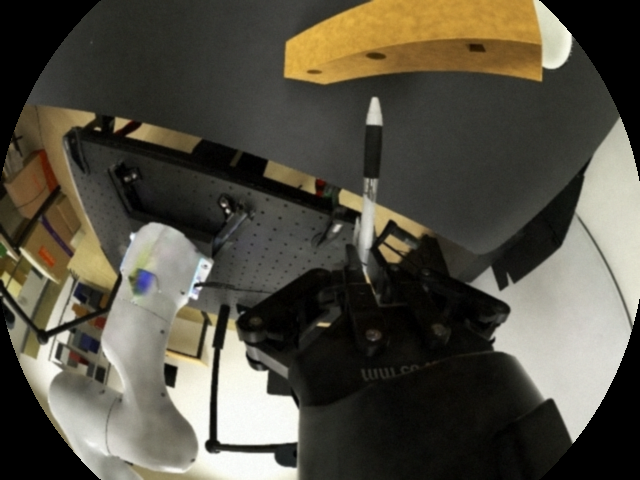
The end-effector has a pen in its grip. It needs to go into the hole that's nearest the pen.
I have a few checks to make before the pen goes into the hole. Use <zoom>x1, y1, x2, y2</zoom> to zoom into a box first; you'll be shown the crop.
<zoom>330, 20, 450, 140</zoom>
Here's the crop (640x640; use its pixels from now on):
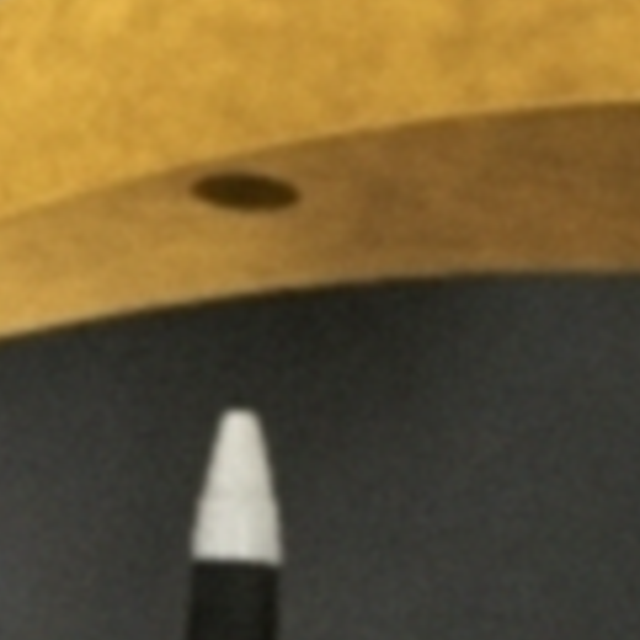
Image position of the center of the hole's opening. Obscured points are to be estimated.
(245, 193)
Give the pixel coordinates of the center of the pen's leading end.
(240, 413)
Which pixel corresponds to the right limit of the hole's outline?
(300, 197)
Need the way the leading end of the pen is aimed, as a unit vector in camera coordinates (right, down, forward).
[0.01, -0.89, -0.45]
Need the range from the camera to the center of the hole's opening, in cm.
15.0 cm
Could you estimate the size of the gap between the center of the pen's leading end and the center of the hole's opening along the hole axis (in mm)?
26.0 mm
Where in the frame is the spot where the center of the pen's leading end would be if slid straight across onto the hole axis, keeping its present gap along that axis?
(239, 398)
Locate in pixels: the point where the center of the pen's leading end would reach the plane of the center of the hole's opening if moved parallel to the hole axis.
(246, 219)
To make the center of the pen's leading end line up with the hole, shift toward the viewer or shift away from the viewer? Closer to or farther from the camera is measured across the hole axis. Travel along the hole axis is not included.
toward
